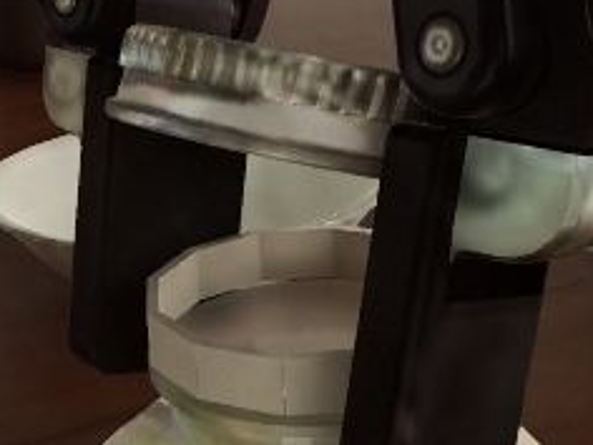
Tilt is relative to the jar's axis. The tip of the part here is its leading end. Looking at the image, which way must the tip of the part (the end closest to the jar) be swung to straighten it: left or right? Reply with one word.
right
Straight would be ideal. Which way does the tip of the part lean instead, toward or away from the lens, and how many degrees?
Toward the lens, 13°
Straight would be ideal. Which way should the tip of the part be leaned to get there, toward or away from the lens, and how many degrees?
Away from the lens, 13°
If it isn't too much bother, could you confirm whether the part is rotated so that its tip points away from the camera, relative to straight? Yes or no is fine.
No
